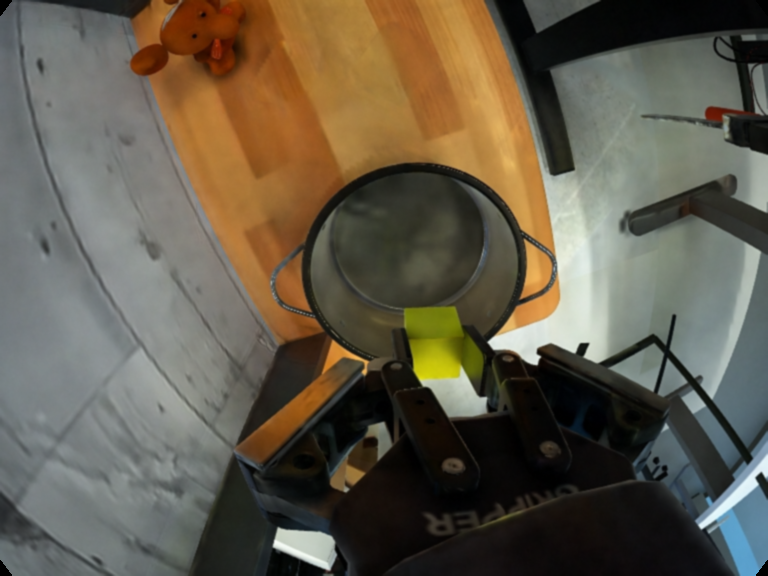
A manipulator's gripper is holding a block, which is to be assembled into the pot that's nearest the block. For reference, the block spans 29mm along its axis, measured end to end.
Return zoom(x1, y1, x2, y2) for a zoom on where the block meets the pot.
zoom(150, 50, 620, 520)
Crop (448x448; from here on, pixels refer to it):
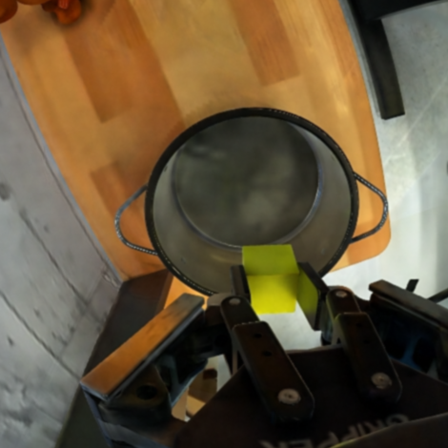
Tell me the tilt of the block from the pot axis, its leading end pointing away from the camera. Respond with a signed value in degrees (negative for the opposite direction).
-1
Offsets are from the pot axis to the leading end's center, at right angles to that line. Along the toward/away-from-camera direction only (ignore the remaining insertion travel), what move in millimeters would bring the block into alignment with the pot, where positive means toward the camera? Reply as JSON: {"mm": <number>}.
{"mm": 30}
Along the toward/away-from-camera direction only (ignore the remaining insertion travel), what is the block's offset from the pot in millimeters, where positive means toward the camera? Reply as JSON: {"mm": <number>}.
{"mm": -30}
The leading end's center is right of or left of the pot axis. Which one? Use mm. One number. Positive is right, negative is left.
2
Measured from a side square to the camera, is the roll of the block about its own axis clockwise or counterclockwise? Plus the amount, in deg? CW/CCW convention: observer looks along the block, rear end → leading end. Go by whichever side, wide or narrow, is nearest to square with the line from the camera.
Clockwise, 10 degrees
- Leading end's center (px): (266, 264)
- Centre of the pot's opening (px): (254, 220)
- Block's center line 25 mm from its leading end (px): (270, 290)
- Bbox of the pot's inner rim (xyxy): [152, 116, 351, 299]
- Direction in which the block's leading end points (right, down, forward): [0.02, -0.48, 0.88]
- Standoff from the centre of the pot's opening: 3 mm
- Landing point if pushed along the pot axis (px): (265, 261)
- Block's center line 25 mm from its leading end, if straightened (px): (270, 290)
